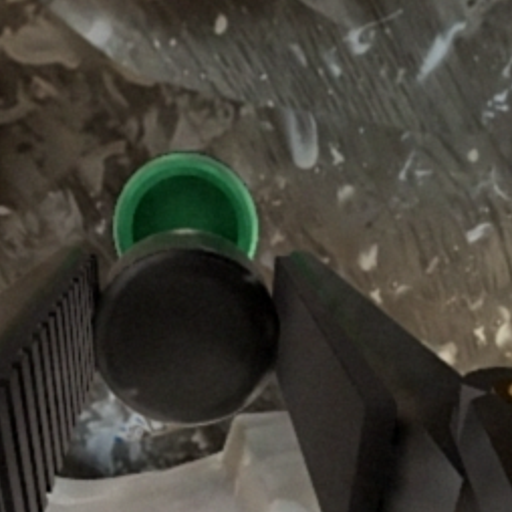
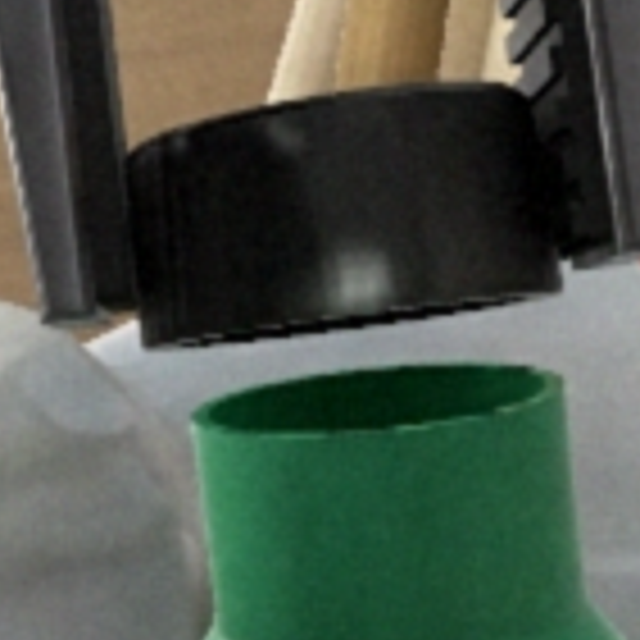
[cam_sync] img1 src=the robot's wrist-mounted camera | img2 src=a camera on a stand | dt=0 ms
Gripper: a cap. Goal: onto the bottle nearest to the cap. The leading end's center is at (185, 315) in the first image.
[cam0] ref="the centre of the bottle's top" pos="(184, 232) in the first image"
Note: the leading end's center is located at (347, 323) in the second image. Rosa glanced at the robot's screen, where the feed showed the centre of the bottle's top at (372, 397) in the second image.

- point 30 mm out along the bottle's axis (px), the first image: (183, 235)
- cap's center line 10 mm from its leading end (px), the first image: (186, 332)
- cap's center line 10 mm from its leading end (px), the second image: (330, 209)
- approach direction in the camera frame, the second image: [0.14, 0.98, 0.10]
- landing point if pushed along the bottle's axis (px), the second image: (352, 364)
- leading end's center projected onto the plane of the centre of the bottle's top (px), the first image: (186, 312)

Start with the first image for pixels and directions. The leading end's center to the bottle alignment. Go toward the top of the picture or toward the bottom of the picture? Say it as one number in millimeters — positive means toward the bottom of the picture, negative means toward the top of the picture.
-17

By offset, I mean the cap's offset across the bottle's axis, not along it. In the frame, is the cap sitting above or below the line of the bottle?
Below

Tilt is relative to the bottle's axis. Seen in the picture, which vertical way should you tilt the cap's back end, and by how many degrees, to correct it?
Up, 10°

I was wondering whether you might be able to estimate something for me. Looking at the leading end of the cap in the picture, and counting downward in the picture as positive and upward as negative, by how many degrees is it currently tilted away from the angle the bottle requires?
-10°
